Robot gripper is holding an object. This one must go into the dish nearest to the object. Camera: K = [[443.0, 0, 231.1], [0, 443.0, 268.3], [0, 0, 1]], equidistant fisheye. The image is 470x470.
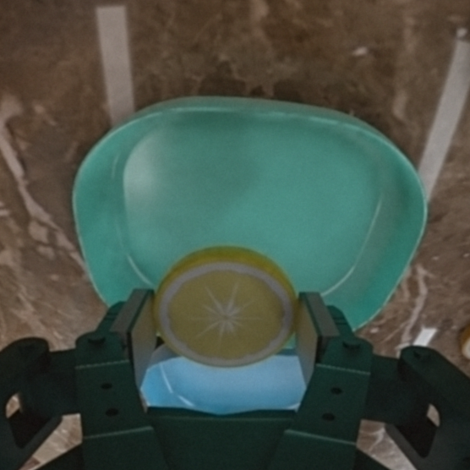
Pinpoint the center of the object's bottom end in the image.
[226, 303]
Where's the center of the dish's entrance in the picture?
[245, 261]
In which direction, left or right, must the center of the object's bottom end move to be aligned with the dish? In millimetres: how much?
right, 6.8 mm
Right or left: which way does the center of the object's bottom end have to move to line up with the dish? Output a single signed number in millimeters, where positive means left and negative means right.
-6.8
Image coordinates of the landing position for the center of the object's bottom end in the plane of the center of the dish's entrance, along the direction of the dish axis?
[228, 262]
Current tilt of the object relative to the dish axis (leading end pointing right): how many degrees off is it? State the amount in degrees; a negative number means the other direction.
-1.3
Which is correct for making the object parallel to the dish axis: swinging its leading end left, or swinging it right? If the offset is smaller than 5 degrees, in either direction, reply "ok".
ok
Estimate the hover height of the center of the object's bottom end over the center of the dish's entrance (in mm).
20.1 mm
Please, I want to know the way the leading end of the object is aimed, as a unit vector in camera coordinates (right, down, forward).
[0.01, -0.55, 0.83]
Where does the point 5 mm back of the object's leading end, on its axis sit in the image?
[225, 312]
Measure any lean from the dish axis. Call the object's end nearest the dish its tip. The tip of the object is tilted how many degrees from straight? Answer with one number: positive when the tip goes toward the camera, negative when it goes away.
-16.0°
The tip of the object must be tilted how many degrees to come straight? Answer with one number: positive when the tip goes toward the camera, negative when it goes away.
+16.0°
